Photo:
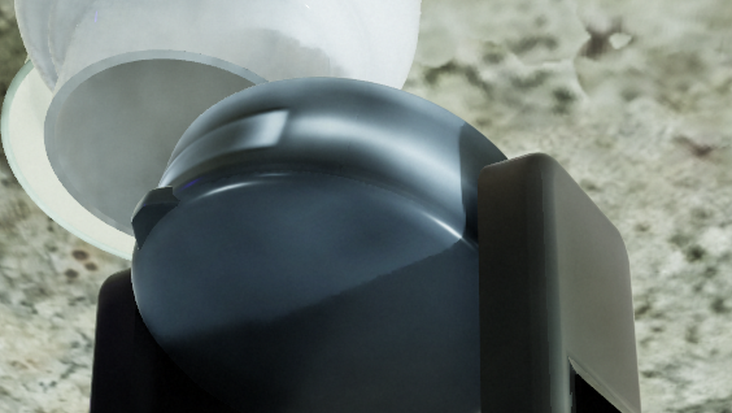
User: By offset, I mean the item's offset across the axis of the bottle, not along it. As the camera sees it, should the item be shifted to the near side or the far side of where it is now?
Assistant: the far side

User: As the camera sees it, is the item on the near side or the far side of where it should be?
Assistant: the near side

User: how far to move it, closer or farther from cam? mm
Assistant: farther, 3.5 mm

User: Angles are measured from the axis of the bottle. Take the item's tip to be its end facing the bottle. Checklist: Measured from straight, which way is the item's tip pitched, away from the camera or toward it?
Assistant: The tip is pitched 2° away from the camera.

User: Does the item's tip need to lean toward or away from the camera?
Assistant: It needs to lean toward the camera.

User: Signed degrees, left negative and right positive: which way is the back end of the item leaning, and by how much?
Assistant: -7°

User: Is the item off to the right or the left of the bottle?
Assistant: It's off to the right.

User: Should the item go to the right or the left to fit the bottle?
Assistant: It should go to the left.
